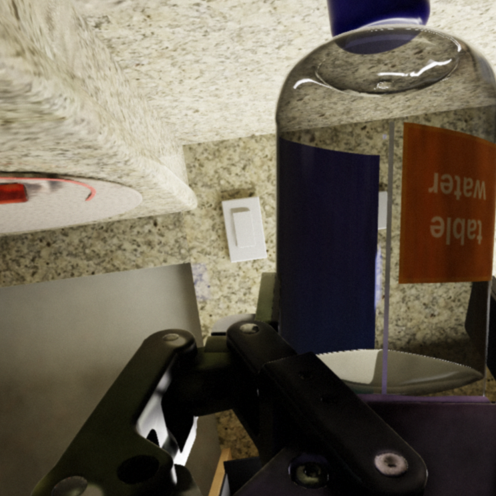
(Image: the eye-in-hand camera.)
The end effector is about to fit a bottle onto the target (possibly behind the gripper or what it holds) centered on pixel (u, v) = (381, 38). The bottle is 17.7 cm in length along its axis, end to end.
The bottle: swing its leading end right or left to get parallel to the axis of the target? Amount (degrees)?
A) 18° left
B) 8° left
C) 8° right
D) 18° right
B
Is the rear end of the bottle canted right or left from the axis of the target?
Left
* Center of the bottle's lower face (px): [385, 64]
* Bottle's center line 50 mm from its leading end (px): [380, 226]
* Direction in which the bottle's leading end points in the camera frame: [0.01, -0.99, -0.13]
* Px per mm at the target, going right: 3.3
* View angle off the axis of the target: 67°
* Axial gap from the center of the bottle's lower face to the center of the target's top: 0.80 cm
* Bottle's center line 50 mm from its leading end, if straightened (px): [402, 224]
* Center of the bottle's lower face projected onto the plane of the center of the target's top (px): [382, 37]
